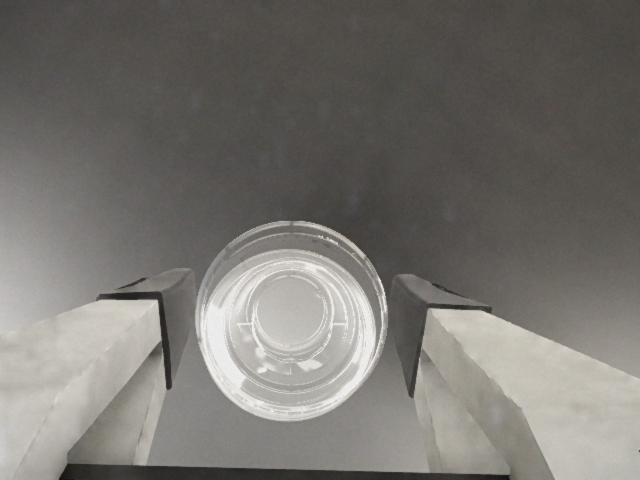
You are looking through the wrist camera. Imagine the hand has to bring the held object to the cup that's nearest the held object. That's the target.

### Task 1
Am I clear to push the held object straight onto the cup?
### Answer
Not yet. Move the held object 1 mm left and 5 mm toward the bottom of the picture. Then guide it straight on.
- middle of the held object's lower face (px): (292, 318)
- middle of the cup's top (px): (288, 337)
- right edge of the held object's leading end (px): (390, 318)
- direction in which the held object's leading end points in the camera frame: [-0.03, -0.07, 1.00]
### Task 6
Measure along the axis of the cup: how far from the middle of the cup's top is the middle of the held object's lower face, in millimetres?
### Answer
Hard to tell from nearly end-on: roughly 0 to 16 mm. A side view would help.
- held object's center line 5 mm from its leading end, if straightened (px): (291, 322)
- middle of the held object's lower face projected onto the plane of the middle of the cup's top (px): (292, 316)
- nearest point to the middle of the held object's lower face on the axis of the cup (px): (288, 339)
